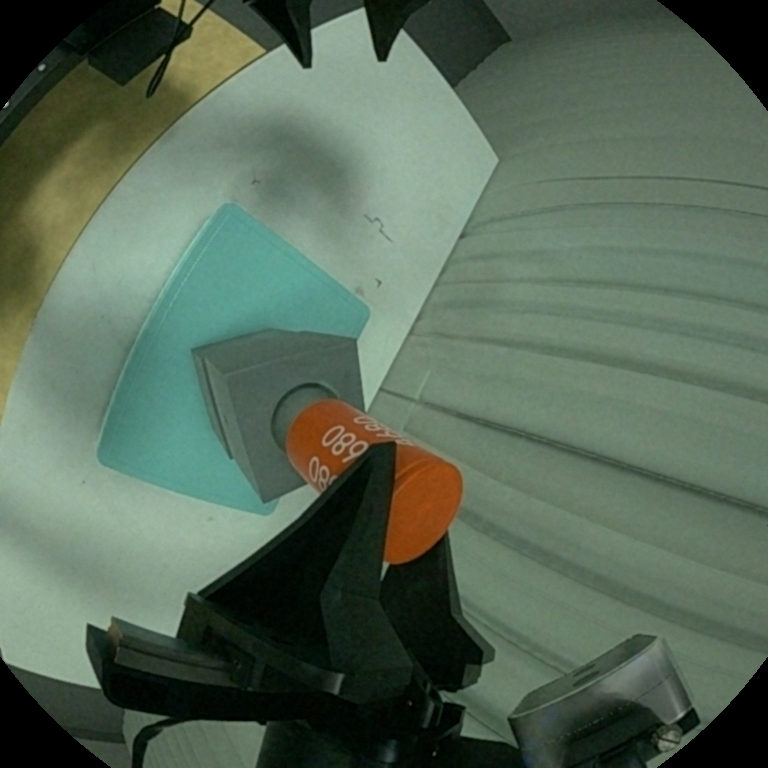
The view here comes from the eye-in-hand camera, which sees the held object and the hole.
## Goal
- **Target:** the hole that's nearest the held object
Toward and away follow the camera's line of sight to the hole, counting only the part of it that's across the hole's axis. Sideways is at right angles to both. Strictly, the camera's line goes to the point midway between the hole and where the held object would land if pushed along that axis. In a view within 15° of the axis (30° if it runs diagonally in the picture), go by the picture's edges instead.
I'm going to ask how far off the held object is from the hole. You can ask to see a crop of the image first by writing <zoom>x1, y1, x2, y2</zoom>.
<zoom>170, 280, 490, 600</zoom>
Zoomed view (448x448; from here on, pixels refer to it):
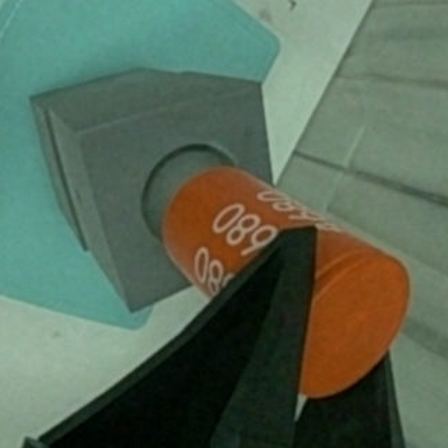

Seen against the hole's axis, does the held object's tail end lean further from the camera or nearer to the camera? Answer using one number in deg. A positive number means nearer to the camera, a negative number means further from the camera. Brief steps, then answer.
Leading end at (216,222)
50 mm back along its center line: (290,282)
If it were straight, that would be at (296,274)
The difference has a component of 0.6 px nearer to the camera
At about 2.11 px/mm, that's 0.6 / 2.11 = 0.3 mm
Its tail end leans asin(0.3 / 50) = 0° that way
Answer: 0

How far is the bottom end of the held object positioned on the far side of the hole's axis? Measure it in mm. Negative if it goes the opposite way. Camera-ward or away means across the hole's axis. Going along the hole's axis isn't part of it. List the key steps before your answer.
Leading end at (216,222), hole at (193,198)
Gap along the axis ≈ 32.3 mm
Pushed straight in, it lands at (181,198)
Its miss has a component of 10.6 px nearer to the camera
Scale that way ≈ 1.86 px/mm
Offset = 10.6 / 1.86 = 5.7 mm
Answer: -5.7

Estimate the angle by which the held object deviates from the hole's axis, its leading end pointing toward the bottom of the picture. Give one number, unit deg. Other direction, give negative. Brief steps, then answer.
Leading end at (216,222)
50 mm back along its center line: (290,282)
If it were straight, that would be at (296,274)
The difference has a component of 10.0 px toward the bottom of the picture
At about 3.16 px/mm, that's 10.0 / 3.16 = 3.2 mm
Its tail end leans asin(3.2 / 50) = 4° that way, so its leading end points toward the top of the picture
Answer: -4
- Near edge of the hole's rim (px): (152,169)
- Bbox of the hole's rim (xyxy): [142, 143, 239, 248]
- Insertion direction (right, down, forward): [-0.64, -0.20, 0.74]
